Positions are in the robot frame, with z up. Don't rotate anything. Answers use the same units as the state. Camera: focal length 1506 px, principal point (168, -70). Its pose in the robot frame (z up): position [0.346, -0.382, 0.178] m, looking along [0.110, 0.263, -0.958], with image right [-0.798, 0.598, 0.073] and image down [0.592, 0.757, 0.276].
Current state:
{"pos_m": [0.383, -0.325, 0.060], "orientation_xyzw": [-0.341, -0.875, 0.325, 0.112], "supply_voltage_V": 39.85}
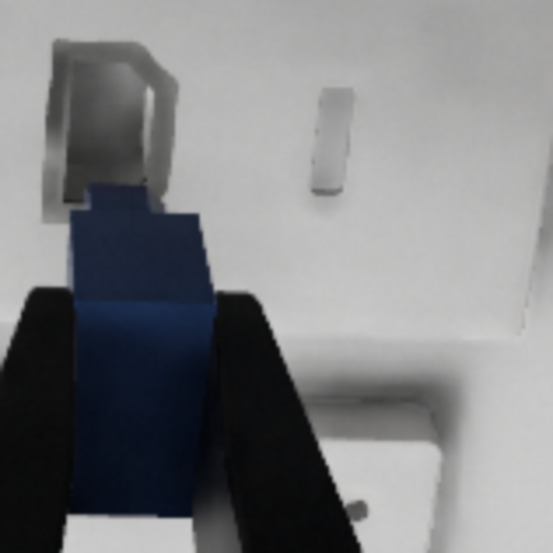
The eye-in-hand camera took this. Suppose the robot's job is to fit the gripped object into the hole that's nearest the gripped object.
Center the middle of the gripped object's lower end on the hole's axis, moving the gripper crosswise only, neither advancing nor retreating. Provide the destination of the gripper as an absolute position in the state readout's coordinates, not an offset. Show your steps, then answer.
Now at [0.383, -0.325, 0.060]
Move by [-0.001, -0.001, 0.000]
x: 0.383 - 0.001 = 0.382
y: -0.325 - 0.001 = -0.326
z: 0.060 + 0.000 = 0.060
=> [0.382, -0.326, 0.060]
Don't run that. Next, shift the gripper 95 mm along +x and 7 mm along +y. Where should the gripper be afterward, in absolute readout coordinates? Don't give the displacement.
[0.478, -0.318, 0.060]
